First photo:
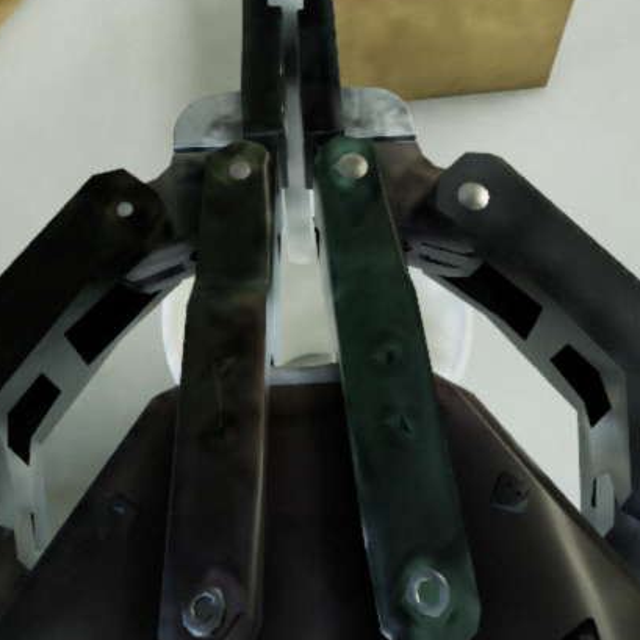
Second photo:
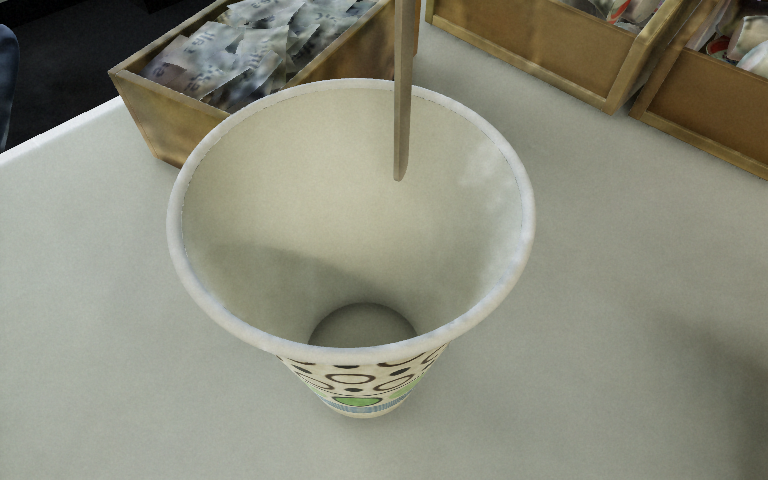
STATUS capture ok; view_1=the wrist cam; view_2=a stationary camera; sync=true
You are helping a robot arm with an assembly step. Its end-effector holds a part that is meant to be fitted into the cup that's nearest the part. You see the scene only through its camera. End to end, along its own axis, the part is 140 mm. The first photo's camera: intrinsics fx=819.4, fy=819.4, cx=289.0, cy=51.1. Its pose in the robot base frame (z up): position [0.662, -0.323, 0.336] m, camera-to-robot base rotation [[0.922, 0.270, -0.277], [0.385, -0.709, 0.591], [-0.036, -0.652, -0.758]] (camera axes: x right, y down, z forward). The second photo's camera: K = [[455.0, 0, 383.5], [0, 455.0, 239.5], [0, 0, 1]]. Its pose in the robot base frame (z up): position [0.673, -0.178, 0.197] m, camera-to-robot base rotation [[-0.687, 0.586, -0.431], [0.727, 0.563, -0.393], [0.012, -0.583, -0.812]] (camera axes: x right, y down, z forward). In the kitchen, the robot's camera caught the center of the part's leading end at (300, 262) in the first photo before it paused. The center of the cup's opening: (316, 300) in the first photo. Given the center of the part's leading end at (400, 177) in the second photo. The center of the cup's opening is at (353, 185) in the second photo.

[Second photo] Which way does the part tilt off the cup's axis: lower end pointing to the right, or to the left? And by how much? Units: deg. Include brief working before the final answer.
Lower end at (400, 177)
30 mm back along its center line: (403, 62)
If it were straight, that would be at (407, 62)
The difference has a component of 3.7 px to the left
At about 5.48 px/mm, that's 3.7 / 5.48 = 0.7 mm
Its tail end leans asin(0.7 / 30) = 1° that way, so its lower end points to the right
So: 1° right

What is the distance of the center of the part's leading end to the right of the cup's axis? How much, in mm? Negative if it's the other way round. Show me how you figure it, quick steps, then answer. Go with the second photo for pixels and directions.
Lower end at (400, 177), cup at (353, 185)
Gap along the axis ≈ 2.7 mm
Pushed straight in, it lands at (400, 185)
Its miss has a component of 46.6 px to the right
Scale that way ≈ 4.16 px/mm
Offset = 46.6 / 4.16 = 11.2 mm
So: 11.2

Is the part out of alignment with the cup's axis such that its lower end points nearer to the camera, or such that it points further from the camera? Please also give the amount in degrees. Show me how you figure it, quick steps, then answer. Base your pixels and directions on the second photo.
If it were straight, the part would be seen about 44° from end-on
It's seen about 44° from end-on
Its tail end leans 44 - 44 = 0°
So: 0°
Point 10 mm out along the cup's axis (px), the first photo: (315, 284)
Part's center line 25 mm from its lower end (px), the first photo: (298, 220)
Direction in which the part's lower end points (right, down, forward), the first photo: [0.04, 0.63, 0.77]
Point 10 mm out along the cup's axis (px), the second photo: (351, 155)
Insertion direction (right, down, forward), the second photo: [-0.01, 0.58, 0.81]
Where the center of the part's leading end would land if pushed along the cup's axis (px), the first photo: (300, 266)
